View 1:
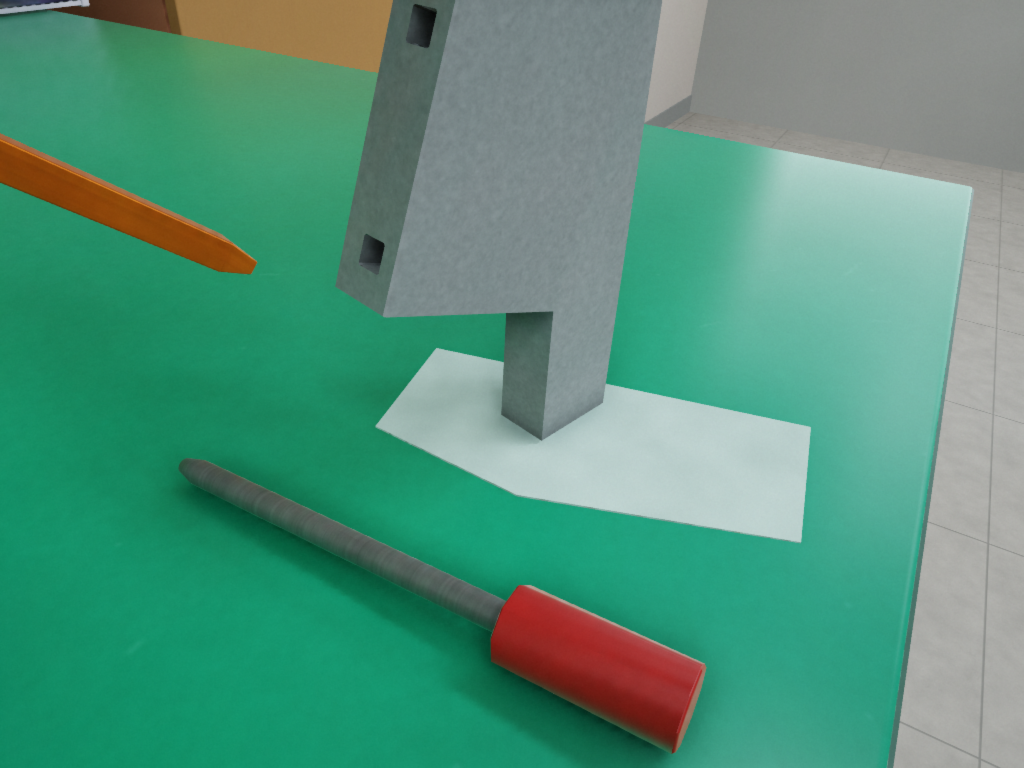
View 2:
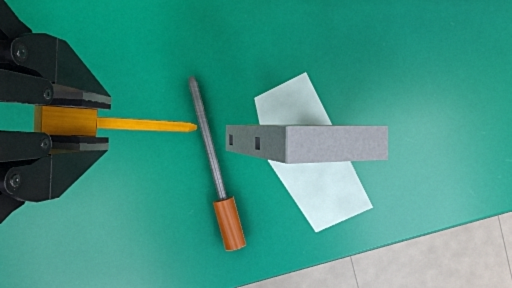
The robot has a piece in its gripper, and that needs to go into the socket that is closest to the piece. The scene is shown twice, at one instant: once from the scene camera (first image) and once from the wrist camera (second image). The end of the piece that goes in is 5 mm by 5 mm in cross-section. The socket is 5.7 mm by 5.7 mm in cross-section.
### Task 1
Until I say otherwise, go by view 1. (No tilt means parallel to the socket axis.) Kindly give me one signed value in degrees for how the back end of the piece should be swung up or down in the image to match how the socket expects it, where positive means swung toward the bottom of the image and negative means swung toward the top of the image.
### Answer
+19.6°
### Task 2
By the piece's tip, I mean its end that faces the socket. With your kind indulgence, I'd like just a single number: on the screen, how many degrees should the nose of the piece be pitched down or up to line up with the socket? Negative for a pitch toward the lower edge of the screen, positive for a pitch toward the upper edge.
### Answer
+19.6°
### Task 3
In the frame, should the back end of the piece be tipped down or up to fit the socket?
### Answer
down
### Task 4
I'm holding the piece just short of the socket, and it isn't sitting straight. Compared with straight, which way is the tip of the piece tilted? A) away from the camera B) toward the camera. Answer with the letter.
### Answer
A
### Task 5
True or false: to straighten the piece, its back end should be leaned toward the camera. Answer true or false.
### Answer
false
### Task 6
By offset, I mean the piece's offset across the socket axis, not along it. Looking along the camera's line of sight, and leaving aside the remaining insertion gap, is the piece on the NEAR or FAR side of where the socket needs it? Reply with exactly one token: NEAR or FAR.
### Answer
FAR
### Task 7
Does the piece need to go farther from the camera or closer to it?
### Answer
Closer to the camera, by 8.1 mm.
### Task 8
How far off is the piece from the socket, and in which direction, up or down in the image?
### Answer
2.7 mm down
